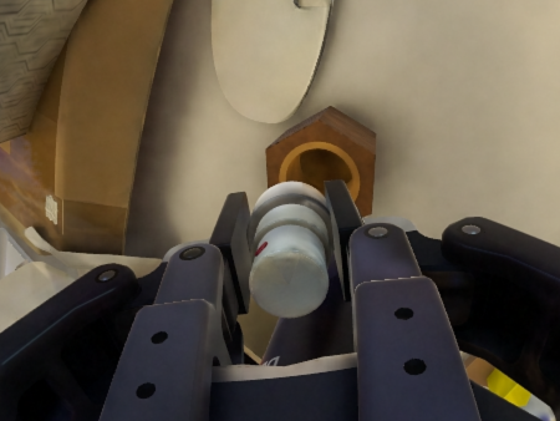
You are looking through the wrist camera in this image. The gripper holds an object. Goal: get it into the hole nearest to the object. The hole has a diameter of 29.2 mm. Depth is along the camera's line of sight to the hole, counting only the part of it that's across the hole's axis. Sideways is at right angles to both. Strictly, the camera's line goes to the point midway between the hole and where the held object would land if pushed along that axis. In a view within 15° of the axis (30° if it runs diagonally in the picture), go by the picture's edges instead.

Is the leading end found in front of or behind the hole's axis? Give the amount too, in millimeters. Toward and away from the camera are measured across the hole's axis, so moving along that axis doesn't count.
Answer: 3 mm behind
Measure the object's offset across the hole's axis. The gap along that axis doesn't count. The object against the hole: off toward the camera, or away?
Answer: away
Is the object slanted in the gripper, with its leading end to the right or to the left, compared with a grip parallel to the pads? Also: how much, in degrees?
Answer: 0°
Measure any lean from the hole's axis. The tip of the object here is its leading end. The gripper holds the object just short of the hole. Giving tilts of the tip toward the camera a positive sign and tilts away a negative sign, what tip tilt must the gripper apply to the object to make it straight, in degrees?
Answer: +14°
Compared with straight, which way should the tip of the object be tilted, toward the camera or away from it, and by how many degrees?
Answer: Toward the camera, 14°
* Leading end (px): (292,220)
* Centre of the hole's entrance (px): (318,181)
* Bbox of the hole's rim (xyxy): [285, 148, 352, 213]
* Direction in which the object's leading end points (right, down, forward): [0.05, -0.26, 0.97]
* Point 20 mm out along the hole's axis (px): (309,200)
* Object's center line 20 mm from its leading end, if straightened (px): (275,251)
